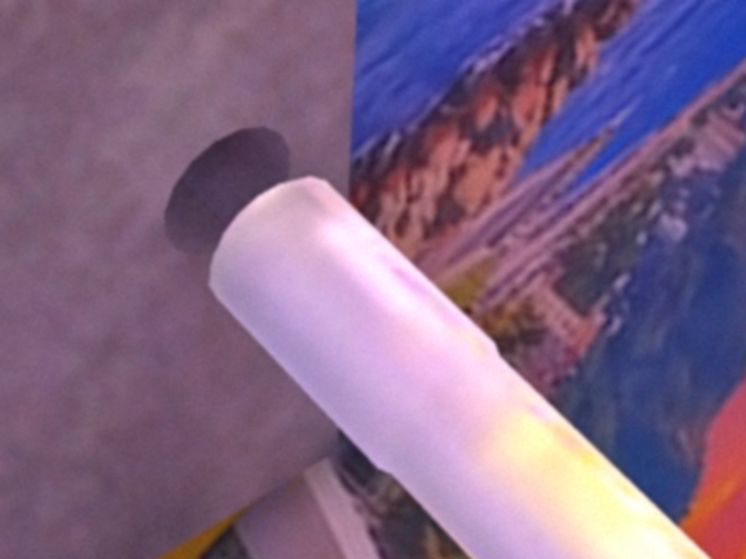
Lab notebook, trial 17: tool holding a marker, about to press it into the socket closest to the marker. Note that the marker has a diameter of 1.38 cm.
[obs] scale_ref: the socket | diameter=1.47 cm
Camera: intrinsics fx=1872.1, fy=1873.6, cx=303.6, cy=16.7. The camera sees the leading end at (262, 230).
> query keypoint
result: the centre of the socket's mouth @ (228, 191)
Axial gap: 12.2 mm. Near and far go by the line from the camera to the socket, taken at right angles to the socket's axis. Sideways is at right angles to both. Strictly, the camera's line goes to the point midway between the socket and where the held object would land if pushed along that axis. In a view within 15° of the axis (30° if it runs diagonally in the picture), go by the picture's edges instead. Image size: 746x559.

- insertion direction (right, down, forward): [-0.60, -0.51, 0.62]
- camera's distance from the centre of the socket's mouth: 18.0 cm
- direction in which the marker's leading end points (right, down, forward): [-0.64, -0.57, 0.52]
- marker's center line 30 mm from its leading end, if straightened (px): (487, 456)
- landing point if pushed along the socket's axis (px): (185, 153)
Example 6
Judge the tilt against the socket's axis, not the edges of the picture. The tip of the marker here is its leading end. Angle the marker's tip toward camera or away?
away
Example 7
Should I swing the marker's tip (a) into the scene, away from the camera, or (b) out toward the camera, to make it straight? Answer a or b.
a
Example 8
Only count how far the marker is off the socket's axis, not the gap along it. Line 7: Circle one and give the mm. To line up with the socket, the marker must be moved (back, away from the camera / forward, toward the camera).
Back, away from the camera, 9.0 mm
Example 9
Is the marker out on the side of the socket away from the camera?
No
